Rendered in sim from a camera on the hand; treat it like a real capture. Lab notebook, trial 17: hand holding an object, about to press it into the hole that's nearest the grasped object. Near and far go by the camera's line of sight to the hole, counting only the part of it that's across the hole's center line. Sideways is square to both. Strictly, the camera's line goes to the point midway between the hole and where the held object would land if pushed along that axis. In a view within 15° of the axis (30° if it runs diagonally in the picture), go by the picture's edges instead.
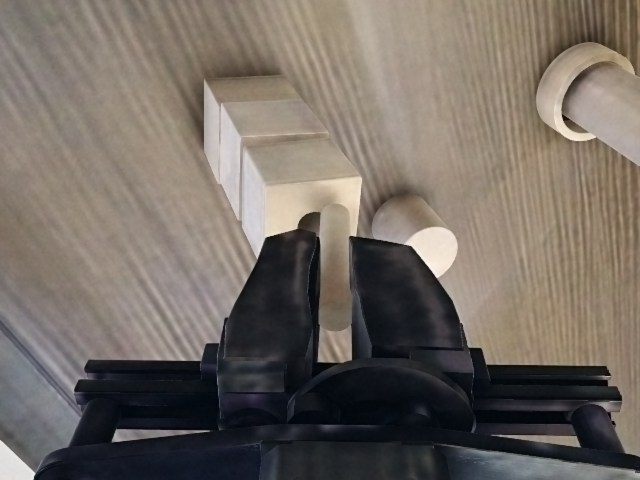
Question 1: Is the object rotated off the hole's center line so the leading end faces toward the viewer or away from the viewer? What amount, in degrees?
11 deg away
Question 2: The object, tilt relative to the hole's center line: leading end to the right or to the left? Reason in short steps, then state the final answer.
Leading end at [335, 215]
30 mm back along its center line: [335, 276]
If it were straight, that would be at [375, 276]
The difference has a component of 34.2 px to the left
At about 3.99 px/mm, that's 34.2 / 3.99 = 8.6 mm
Its rear end leans asin(8.6 / 30) = 17° that way, so its leading end points to the right
Final answer: Right
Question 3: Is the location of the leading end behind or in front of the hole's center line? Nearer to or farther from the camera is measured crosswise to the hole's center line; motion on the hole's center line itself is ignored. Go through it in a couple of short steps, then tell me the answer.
Leading end at [335, 215], hole at [312, 225]
Gap along the axis ≈ 5.6 mm
Pushed straight in, it lands at [328, 206]
Its miss has a component of 8.0 px toward the viewer
Scale that way ≈ 2.74 px/mm
Offset = 8.0 / 2.74 = 2.9 mm
Final answer: In front
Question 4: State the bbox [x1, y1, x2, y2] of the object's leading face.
[320, 202, 350, 228]
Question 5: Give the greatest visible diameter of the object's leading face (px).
30
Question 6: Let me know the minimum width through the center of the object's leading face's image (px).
26
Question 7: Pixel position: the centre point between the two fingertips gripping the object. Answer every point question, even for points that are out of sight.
[335, 276]
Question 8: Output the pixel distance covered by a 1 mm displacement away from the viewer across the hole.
2.7
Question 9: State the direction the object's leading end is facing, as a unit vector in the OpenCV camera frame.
[0.02, -0.53, 0.85]
